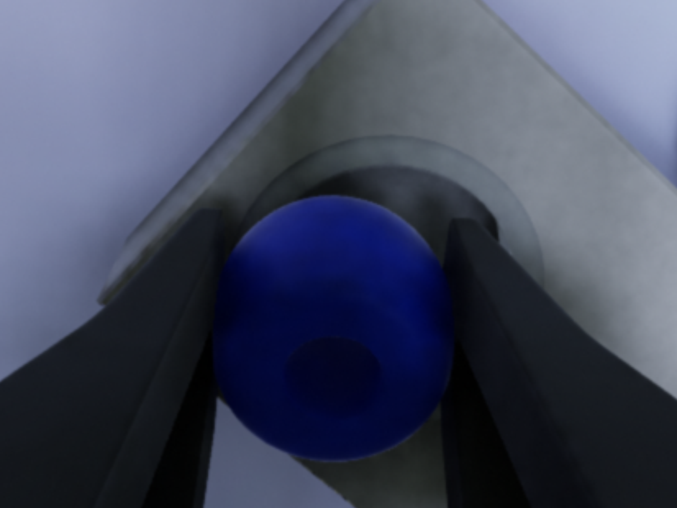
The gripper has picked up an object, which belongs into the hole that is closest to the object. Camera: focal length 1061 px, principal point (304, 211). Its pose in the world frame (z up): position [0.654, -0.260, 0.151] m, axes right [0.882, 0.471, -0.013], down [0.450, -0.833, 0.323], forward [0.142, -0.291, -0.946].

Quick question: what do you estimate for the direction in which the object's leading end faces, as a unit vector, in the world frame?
[-0.06, 0.13, -0.99]
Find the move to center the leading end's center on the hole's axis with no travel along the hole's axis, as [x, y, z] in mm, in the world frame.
[7.2, 0.9, 0.0]
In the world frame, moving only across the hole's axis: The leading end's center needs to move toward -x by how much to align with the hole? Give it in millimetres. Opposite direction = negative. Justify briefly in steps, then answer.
Move to the right ≈ 6.5 mm, along [0.83, 0.56, 0.00]
Move away from the viewer ≈ 3.3 mm, along [0.56, -0.83, 0.00]
x: 6.5 × 0.83 + 3.3 × 0.56 = 7.2 mm
So: -7.2
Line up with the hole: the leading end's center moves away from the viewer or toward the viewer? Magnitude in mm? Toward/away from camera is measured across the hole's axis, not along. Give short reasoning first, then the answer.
Leading end at (332, 278), hole at (384, 288)
Gap along the axis ≈ 3.0 mm
Pushed straight in, it lands at (331, 270)
Its miss has a component of 23.5 px toward the viewer
Scale that way ≈ 7.23 px/mm
Offset = 23.5 / 7.23 = 3.3 mm
So: 3.3 mm away
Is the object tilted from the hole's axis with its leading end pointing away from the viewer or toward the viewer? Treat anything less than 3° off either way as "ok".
Toward
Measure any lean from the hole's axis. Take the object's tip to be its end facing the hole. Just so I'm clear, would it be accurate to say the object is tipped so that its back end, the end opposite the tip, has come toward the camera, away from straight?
No
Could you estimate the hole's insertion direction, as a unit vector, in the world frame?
[0.00, 0.00, -1.00]
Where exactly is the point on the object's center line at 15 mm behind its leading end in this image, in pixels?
(332, 347)
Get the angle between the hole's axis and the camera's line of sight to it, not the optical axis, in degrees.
23
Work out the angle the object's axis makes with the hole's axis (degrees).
8
